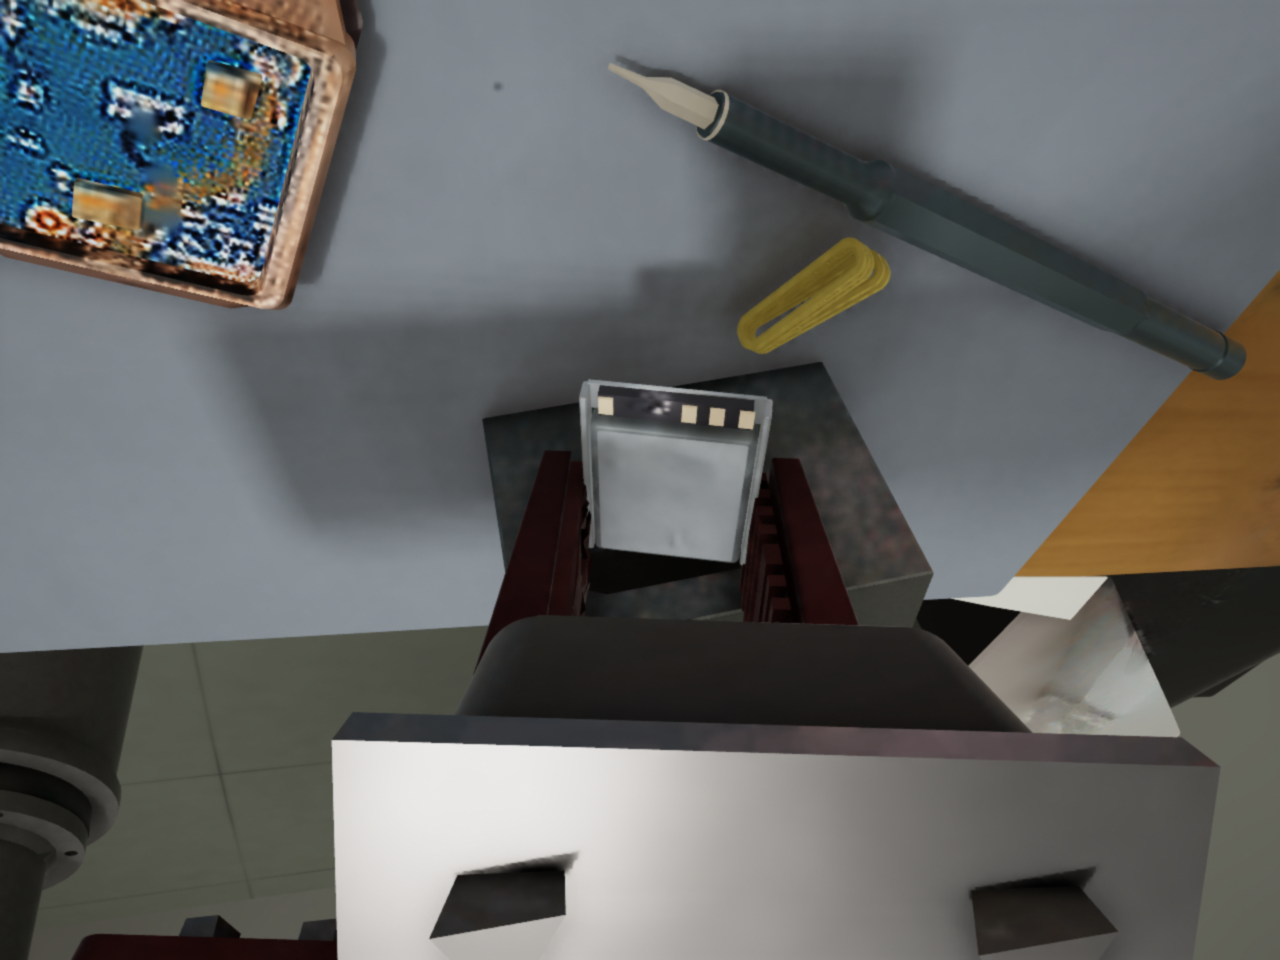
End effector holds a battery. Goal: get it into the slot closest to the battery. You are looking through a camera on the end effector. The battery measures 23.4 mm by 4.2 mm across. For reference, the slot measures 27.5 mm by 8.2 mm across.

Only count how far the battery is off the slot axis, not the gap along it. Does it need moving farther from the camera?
Yes.

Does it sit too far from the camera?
No.

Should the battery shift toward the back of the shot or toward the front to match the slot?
Toward the back

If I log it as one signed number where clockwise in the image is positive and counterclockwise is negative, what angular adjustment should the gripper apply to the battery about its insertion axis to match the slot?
-20°

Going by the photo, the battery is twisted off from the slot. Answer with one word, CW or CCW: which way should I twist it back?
CCW

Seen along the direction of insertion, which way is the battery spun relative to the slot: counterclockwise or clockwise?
It's spun clockwise.

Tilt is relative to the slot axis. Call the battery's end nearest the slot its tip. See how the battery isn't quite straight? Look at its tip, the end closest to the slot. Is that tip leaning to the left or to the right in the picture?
Left

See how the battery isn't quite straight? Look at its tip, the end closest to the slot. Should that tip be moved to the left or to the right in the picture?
Right

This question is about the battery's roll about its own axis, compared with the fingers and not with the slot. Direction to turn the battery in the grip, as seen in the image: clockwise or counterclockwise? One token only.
counterclockwise
